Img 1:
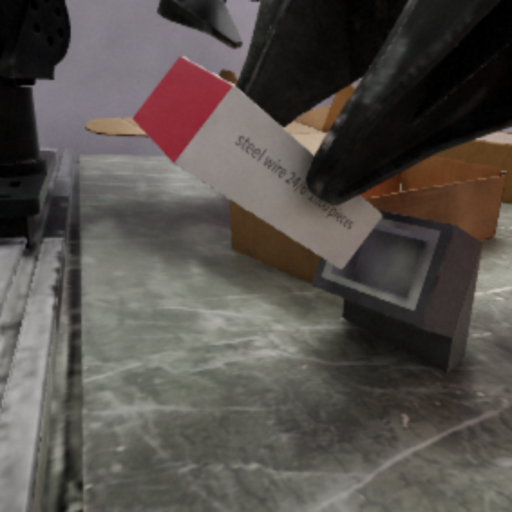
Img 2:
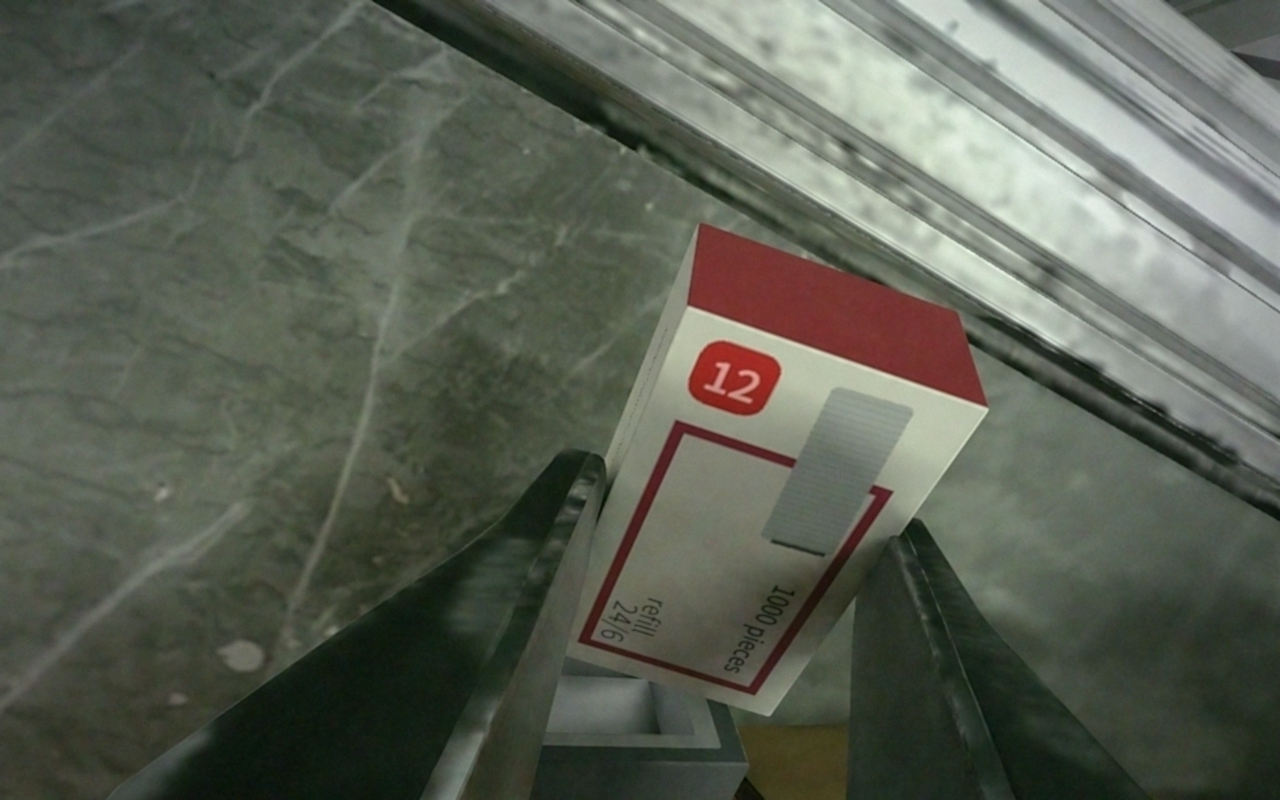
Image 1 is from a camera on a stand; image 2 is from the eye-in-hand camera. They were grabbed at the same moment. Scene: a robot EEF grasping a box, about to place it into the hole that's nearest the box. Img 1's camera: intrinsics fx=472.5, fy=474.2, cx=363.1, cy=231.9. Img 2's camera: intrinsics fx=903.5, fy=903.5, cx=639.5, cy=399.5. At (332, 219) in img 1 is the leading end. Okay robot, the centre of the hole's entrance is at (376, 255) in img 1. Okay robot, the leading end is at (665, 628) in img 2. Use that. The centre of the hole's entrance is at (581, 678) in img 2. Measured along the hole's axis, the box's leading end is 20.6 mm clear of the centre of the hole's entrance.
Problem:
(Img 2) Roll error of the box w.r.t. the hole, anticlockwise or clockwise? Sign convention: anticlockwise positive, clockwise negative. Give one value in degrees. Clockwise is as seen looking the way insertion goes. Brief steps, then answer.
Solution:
Across its leading end, its midline runs from (557, 595) to (770, 660)
Matched to the hole, that would run from (556, 622) to (765, 634)
So it's rolled about 17° clockwise
Final answer: -17
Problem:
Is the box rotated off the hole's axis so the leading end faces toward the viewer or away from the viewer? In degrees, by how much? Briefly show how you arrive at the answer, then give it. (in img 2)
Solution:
Leading end at (665, 628)
50 mm back along its center line: (780, 412)
If it were straight, that would be at (770, 384)
The difference has a component of 19.9 px toward the viewer
At about 3.06 px/mm, that's 19.9 / 3.06 = 6.5 mm
Its rear end leans asin(6.5 / 50) = 7° that way, so its leading end points away from the viewer
Final answer: Away, 7°
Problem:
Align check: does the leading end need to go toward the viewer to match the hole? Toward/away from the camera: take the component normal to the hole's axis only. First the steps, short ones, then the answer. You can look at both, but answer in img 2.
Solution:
Img 2: leading end at (665, 628), hole at (581, 678)
Img 1: leading end at (332, 219), hole at (376, 255)
Let g be the gap along the axis, d the offset away from img 2's camera, and s the offset to the right in img 2
s ≈ 10.3 mm
In img 2 it looks 12.6 mm out along the axis: 0.7 g + 0.72 d - 0.03 s = 12.6
In img 1 it looks -5.6 mm across the axis (down is positive): 0.93 d - 0.36 s = -5.6
Solving: g = 20.5 mm, d = -2.0 mm
Final answer: No
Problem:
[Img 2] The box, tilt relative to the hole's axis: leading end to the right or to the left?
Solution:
Left
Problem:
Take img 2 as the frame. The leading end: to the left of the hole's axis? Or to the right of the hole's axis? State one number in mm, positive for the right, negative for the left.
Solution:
+10.3
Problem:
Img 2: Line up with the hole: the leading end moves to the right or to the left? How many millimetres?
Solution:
Left, 10.3 mm
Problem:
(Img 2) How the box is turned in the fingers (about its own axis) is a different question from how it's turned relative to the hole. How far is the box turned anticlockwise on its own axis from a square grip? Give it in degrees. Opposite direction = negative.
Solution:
+1
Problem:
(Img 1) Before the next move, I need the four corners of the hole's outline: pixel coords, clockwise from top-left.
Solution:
(350, 217), (428, 235), (406, 300), (330, 273)
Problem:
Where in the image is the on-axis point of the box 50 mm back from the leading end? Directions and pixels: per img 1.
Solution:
(228, 141)
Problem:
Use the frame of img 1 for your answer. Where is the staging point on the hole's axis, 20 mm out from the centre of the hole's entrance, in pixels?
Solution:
(342, 240)
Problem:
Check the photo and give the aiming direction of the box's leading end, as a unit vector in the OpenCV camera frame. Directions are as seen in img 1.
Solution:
[0.54, 0.42, 0.73]
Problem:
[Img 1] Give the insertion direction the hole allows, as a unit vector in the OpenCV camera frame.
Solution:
[0.60, 0.30, 0.74]
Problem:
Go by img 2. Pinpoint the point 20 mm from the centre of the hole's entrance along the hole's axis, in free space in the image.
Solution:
(611, 600)
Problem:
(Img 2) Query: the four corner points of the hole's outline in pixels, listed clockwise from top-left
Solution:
(472, 623), (666, 635), (696, 735), (479, 730)
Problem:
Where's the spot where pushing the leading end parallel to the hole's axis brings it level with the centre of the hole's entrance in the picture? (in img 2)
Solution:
(630, 708)
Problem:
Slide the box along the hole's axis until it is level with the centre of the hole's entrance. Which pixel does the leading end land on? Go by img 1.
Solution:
(366, 235)
